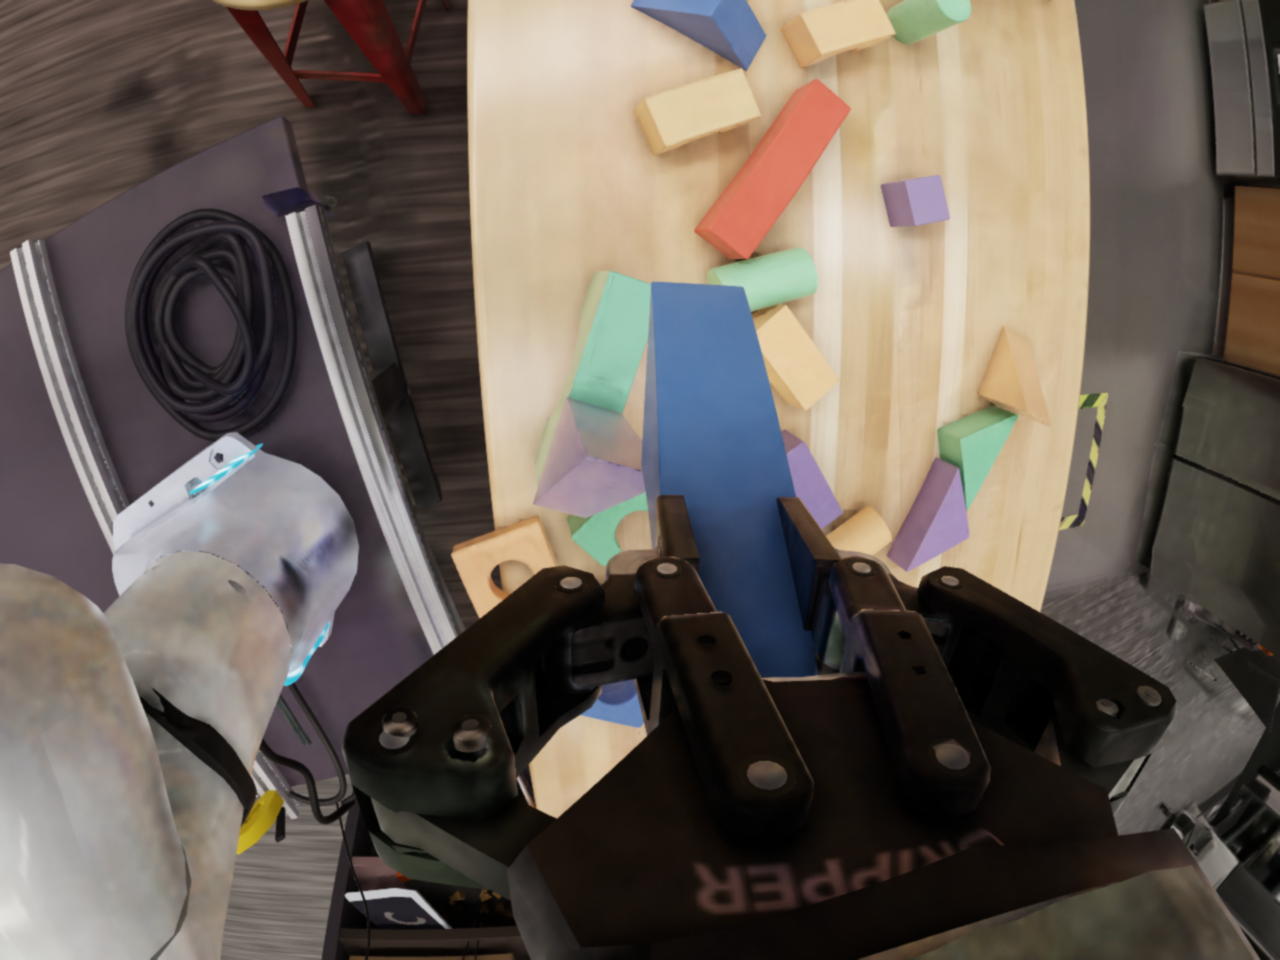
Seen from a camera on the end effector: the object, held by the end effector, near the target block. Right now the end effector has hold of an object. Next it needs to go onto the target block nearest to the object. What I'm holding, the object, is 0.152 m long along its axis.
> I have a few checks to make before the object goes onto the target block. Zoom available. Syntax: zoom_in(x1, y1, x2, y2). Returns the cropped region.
zoom_in(520, 20, 1110, 610)
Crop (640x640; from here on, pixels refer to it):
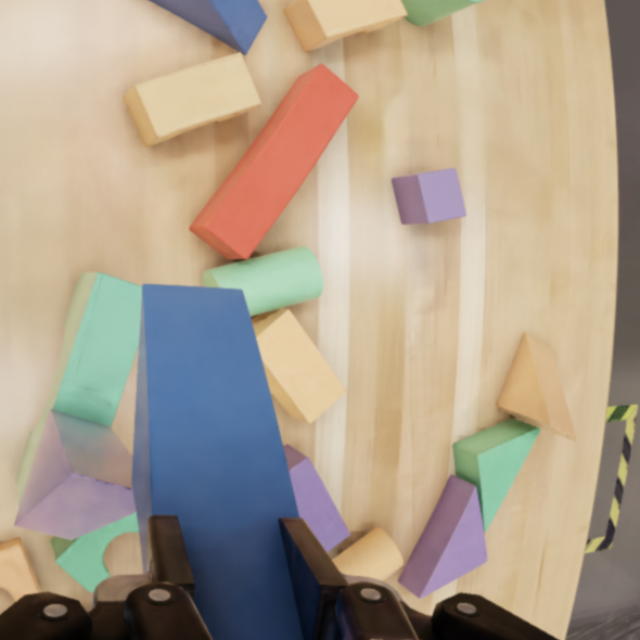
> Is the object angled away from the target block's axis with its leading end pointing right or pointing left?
right
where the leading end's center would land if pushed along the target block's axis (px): (112, 346)
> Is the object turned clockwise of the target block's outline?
No.
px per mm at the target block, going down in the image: 1.7
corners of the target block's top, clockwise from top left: (97, 270), (158, 291), (111, 427), (52, 410)
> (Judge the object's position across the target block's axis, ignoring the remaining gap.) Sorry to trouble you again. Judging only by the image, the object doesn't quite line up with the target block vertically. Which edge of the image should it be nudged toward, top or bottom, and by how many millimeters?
Bottom, 2 mm
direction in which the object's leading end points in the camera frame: [-0.04, -0.36, 0.93]
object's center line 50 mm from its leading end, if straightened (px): (230, 413)
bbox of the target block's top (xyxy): [52, 270, 158, 427]
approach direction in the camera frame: [-0.20, -0.30, 0.93]
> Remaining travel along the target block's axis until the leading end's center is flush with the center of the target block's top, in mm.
Hard to tell when looking along the axis: roughly 146 to 188 mm. A look from the side would help.
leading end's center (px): (185, 387)
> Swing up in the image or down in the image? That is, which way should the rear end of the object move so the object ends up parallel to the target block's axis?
up
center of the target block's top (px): (104, 350)
